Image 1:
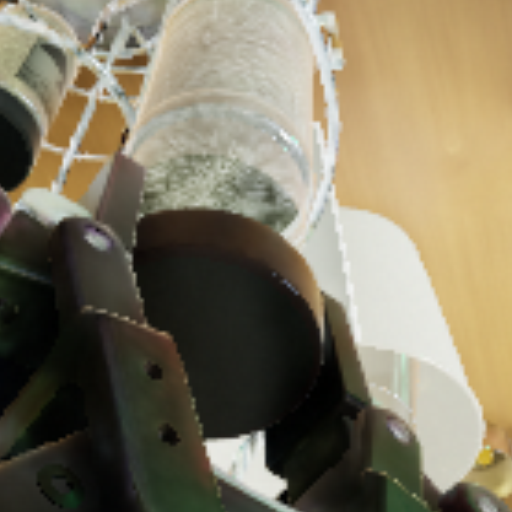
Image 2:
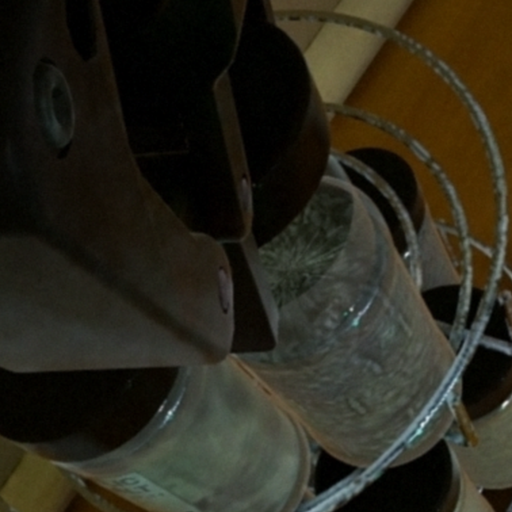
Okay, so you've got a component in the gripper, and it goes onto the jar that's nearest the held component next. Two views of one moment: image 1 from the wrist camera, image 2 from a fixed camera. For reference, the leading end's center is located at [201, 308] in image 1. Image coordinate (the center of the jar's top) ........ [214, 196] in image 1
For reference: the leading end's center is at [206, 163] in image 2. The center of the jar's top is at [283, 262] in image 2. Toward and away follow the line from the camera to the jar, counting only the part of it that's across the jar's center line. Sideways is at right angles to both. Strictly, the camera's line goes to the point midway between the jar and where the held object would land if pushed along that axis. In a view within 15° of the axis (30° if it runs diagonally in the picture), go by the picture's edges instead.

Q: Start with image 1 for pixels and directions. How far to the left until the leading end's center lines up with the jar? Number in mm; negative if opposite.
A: 1.0

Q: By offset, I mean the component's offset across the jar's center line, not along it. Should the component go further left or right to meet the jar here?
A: left

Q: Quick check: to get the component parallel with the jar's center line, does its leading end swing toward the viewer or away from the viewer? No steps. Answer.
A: Toward

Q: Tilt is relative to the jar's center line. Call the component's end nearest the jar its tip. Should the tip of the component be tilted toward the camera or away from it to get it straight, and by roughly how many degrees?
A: Toward the camera, 5°
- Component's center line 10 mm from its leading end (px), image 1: [196, 343]
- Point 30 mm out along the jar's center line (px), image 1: [199, 285]
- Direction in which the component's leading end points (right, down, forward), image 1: [0.09, -0.57, 0.82]
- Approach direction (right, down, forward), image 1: [0.10, -0.63, 0.77]
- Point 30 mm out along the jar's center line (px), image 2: [220, 179]
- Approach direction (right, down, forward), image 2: [0.38, 0.38, 0.84]
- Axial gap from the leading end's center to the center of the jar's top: 36.2 mm
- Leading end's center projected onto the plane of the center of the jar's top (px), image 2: [284, 266]
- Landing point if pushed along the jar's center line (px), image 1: [218, 198]
